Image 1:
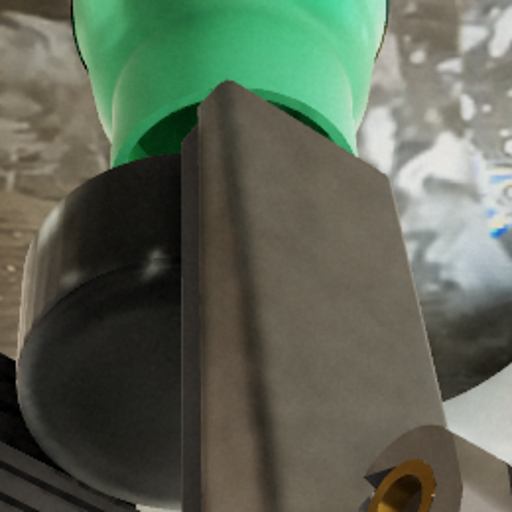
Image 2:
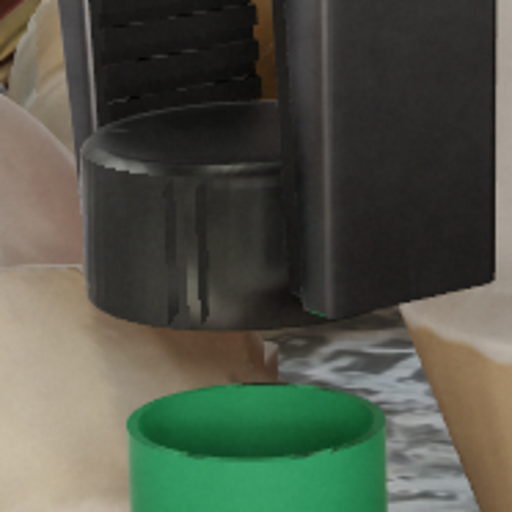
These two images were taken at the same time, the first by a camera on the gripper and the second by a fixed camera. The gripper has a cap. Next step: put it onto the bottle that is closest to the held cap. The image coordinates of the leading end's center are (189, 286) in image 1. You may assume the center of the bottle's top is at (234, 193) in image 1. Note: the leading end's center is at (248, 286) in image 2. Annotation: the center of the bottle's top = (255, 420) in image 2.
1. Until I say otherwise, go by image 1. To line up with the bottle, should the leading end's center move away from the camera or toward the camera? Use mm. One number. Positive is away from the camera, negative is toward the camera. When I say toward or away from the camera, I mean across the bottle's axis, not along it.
-2
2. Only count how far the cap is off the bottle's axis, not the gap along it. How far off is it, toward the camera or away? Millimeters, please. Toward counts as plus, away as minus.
-2 mm
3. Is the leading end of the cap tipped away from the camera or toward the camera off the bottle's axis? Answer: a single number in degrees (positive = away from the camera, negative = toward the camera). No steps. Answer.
-0.4
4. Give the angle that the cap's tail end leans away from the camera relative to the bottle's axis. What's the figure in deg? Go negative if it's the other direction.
0.4
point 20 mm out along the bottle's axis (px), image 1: (237, 308)
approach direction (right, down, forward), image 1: [0.04, -0.66, 0.75]
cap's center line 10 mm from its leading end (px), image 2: (244, 198)
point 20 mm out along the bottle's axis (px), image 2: (249, 242)
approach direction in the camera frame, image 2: [0.07, 0.97, 0.25]
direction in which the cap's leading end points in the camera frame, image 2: [0.08, 0.96, 0.25]
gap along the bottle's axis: 14 mm
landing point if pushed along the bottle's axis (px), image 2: (252, 405)
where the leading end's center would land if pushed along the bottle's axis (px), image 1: (189, 208)
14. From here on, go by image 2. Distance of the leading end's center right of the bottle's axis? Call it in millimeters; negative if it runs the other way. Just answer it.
0
